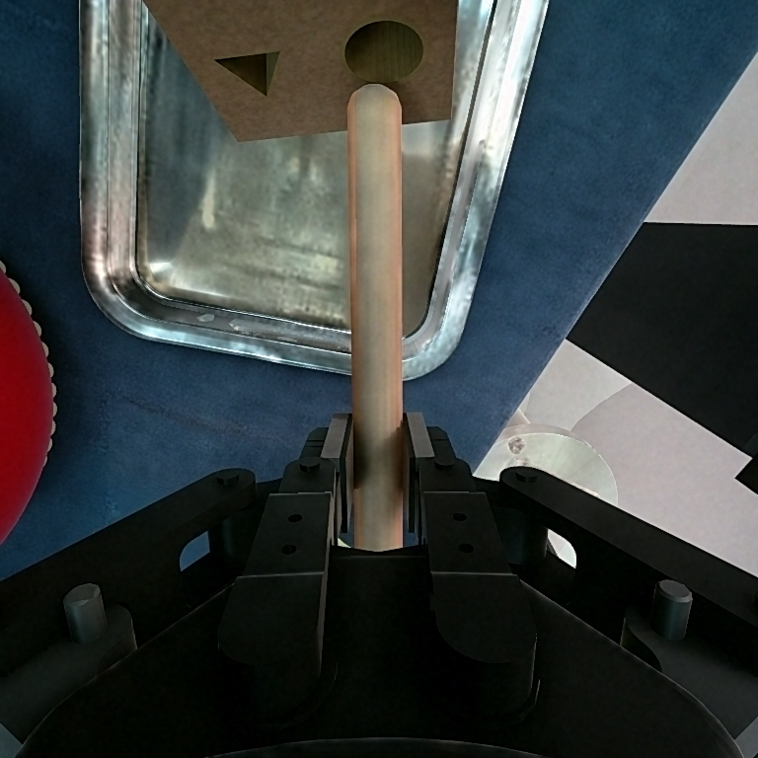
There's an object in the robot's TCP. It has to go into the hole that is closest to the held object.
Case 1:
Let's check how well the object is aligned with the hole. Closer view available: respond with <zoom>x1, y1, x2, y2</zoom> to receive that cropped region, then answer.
<zoom>190, 0, 550, 360</zoom>
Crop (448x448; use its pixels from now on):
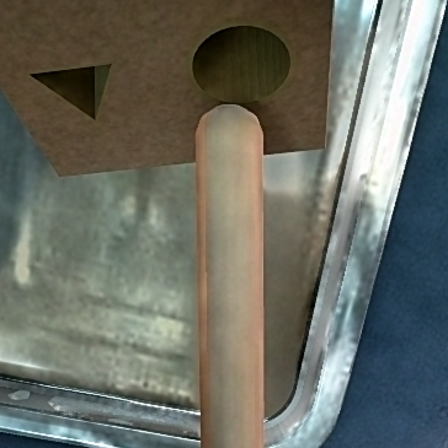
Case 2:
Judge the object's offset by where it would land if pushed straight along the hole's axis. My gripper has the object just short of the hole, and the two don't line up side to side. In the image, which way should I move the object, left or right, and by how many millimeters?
Right, 3.2 mm
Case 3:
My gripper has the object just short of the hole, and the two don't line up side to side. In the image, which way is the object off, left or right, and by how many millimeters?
Left, 3.2 mm
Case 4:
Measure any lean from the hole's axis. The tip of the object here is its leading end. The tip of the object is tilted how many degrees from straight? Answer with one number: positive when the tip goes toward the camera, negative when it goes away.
+14°
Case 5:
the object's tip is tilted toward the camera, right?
yes
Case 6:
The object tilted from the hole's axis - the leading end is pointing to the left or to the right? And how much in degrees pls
right, 2°
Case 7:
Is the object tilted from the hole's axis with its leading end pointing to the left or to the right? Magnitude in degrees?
right, 2°
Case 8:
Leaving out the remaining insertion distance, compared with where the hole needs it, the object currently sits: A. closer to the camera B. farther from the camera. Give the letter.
B
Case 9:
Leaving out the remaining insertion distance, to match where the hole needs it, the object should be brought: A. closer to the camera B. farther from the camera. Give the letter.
A
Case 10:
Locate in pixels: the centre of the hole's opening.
(241, 67)
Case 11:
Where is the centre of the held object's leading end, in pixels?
(228, 112)
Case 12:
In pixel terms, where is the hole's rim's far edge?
(242, 103)
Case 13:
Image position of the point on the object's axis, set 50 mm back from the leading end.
(231, 333)
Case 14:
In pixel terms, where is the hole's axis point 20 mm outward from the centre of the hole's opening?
(245, 152)
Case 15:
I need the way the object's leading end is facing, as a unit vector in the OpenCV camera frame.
[-0.01, -0.99, -0.13]
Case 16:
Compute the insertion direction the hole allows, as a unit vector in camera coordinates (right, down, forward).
[-0.04, -0.99, 0.11]
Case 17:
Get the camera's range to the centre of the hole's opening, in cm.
15.9 cm
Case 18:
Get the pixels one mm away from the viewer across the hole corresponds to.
3.6
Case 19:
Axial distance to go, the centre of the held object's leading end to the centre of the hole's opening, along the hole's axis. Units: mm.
4.9 mm
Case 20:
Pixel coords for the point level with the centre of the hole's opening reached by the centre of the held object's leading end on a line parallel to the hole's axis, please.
(228, 92)
